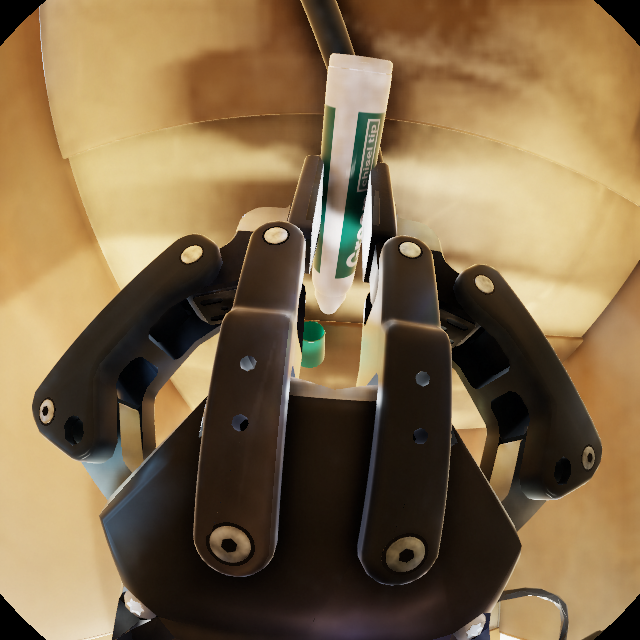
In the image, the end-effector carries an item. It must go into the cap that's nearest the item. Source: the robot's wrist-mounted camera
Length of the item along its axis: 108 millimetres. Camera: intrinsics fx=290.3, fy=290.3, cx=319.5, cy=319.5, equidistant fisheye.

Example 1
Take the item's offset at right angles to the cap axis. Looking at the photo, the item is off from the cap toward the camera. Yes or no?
Yes
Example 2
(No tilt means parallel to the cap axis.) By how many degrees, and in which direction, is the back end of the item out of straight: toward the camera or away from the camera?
6°, toward the camera
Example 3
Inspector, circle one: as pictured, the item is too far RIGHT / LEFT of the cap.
Right
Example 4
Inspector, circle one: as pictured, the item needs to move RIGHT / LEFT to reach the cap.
Left
